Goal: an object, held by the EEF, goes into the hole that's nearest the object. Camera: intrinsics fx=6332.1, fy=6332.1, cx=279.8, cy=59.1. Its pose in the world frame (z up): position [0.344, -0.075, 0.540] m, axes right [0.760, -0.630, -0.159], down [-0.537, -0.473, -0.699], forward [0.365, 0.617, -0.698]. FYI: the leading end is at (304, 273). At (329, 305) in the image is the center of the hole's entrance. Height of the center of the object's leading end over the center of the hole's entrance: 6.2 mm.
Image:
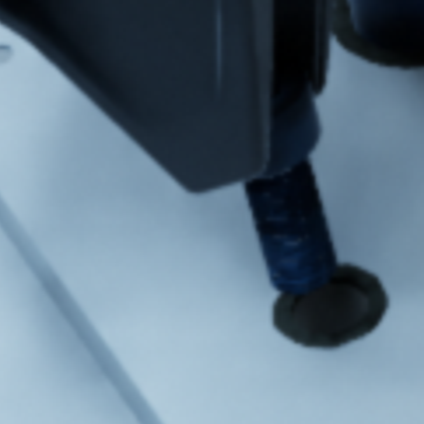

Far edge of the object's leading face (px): (299, 251)
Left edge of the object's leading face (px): (270, 282)
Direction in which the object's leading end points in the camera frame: [0.21, 0.76, 0.61]
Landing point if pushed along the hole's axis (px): (313, 309)

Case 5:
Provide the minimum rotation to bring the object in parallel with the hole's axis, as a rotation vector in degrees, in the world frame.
[7, -2, 0]

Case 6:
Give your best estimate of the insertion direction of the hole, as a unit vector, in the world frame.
[0.00, 0.00, -1.00]

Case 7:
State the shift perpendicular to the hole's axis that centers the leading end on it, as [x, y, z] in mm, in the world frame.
[1.7, -1.0, 0.0]

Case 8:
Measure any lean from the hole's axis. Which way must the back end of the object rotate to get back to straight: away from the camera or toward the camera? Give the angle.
Toward the camera, 6.6°

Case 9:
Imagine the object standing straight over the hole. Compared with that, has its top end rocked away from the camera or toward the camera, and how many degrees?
Away from the camera, 6.6 degrees.

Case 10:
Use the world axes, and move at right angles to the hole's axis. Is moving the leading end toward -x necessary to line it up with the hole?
No

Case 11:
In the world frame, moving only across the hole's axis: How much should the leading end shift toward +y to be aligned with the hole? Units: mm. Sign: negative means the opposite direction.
-1.0

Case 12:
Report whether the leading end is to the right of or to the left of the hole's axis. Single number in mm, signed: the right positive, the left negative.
-2.0

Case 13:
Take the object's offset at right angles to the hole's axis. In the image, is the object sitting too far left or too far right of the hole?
Left

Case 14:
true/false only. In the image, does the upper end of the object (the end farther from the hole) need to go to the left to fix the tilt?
false

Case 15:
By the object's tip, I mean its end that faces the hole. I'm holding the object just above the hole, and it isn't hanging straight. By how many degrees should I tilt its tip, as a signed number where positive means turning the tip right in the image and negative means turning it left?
-1.9°
